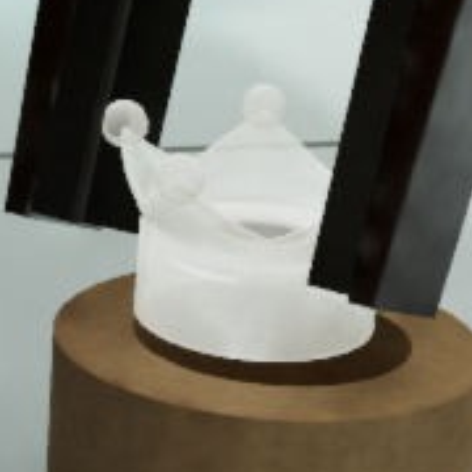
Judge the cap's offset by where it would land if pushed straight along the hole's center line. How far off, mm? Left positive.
3.2 mm

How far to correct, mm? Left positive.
-3.2 mm
